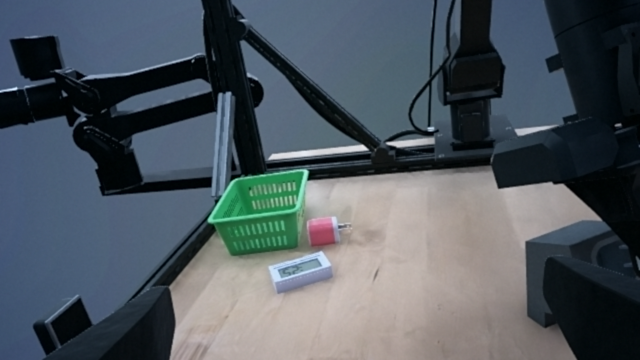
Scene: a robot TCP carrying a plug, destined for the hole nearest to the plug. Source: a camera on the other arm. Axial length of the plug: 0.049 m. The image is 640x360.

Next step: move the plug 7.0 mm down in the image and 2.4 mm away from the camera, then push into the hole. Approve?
No. Swing the plug's tail end 5° down in the image, pivoting on its leading end. Then make that move, and push it straight in.

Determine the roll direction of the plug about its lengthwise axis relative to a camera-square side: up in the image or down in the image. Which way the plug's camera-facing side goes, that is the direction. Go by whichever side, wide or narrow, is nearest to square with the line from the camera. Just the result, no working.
down
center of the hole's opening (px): (616, 265)
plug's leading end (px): (623, 255)
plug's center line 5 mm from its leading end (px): (629, 255)
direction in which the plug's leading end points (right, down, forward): [-0.31, 0.14, 0.94]
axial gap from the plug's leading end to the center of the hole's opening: 7.1 mm
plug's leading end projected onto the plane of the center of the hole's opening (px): (614, 254)
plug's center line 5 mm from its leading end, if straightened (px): (629, 256)
